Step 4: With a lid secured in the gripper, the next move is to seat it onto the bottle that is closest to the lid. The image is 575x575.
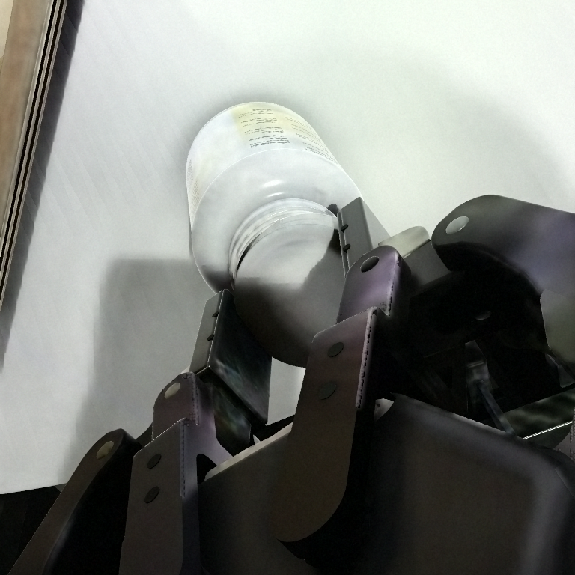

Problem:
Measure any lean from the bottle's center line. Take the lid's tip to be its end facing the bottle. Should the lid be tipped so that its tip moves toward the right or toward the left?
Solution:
Its tip should move toward the left.
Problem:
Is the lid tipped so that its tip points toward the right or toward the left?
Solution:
Its tip points toward the right.
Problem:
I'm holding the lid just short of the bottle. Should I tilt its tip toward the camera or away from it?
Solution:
Toward the camera.
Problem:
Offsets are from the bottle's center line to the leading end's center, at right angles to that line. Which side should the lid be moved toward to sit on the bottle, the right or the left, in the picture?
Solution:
left
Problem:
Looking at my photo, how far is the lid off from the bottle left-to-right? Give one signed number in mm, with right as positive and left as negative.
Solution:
+3 mm
